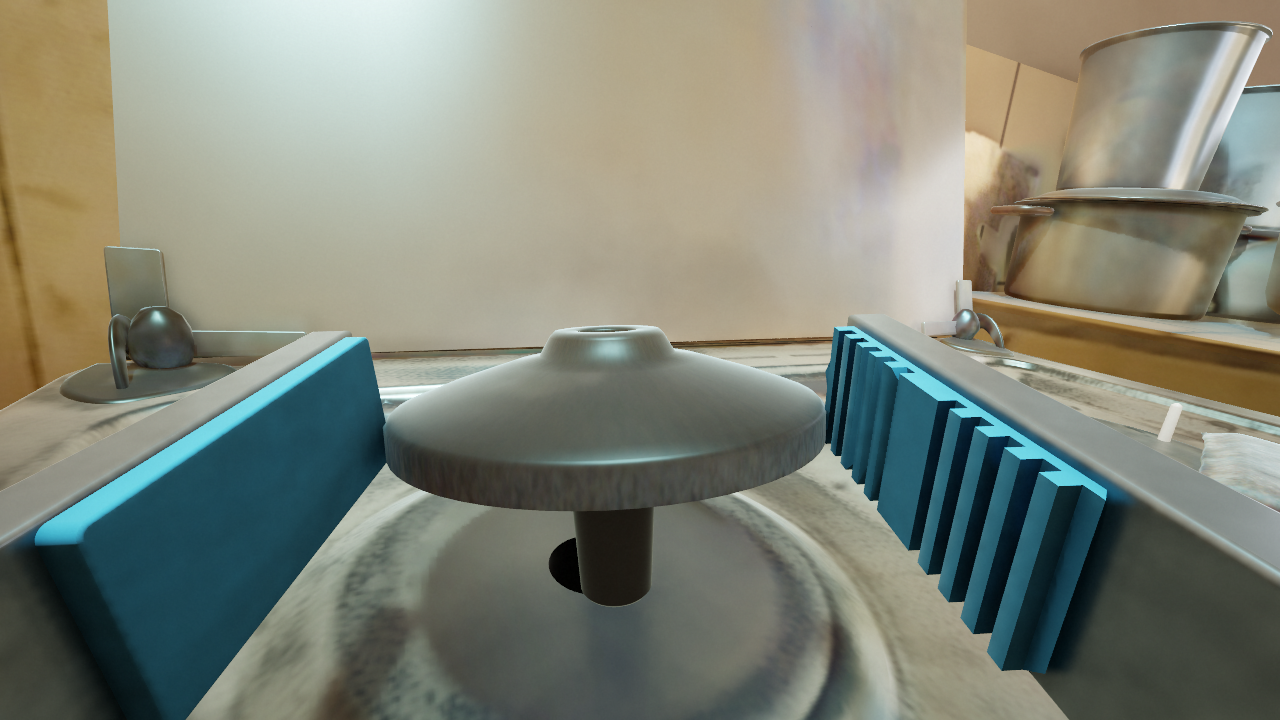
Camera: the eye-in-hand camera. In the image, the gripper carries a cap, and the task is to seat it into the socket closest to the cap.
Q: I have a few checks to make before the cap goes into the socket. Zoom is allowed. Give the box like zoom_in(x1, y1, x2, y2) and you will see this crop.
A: zoom_in(350, 160, 910, 720)
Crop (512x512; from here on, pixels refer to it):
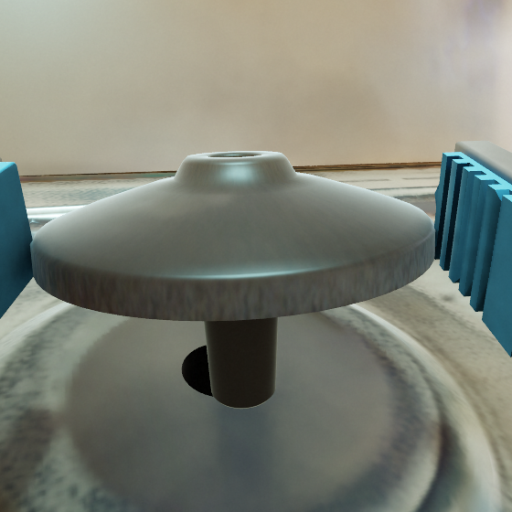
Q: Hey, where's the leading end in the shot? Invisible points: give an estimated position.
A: (243,391)
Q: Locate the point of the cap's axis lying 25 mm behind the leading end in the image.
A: (239,285)
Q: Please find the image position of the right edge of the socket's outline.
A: (266,370)
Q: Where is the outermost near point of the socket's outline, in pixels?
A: (220,398)
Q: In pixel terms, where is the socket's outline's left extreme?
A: (181,365)
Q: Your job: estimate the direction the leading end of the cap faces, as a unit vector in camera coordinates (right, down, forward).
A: [0.03, 0.99, 0.15]
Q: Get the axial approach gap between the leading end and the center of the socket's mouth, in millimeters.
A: 3 mm
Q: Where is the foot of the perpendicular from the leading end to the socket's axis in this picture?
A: (225,357)
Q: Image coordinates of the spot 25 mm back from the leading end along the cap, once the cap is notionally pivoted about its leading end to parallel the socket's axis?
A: (252,291)
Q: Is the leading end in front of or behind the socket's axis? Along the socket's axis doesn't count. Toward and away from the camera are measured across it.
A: In front
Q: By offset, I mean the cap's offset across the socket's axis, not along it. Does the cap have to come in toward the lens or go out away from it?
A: out
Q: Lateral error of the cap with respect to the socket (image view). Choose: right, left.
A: Right
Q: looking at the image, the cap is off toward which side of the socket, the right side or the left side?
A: the right side
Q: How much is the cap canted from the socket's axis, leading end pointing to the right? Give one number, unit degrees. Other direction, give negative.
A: +6.5
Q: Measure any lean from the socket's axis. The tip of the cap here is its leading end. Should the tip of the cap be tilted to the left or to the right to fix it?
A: The tip should be tilted to the left.
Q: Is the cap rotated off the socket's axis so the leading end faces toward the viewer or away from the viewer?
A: Toward
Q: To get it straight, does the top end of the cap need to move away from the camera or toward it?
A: Toward
